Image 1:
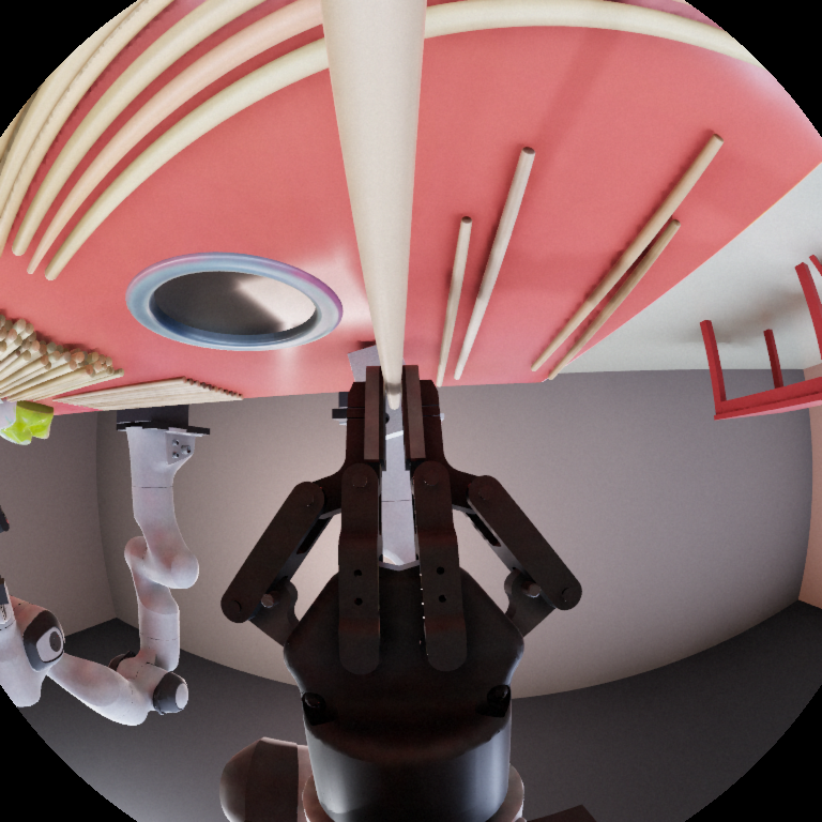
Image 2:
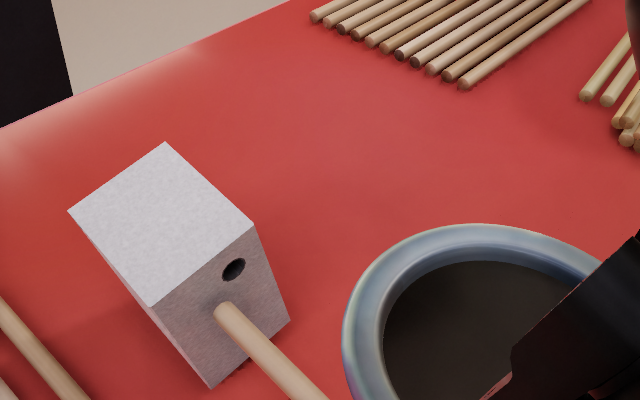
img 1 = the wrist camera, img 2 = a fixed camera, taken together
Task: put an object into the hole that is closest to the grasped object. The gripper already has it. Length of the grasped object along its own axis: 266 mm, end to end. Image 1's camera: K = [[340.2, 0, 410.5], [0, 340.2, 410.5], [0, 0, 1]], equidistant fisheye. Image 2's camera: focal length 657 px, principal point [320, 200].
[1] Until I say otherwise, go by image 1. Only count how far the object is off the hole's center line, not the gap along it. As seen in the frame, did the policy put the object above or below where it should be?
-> Above
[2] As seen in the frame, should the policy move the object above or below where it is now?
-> Below
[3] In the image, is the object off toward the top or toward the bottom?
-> Top
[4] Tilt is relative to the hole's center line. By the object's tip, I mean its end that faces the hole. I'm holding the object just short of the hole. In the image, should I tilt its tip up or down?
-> Down
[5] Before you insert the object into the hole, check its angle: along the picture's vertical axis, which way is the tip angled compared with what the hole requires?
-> Up
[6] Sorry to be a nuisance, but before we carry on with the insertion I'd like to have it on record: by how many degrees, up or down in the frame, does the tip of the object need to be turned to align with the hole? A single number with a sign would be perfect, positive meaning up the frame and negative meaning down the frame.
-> -3°
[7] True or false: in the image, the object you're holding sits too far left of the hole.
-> False
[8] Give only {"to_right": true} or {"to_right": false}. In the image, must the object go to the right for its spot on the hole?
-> {"to_right": false}
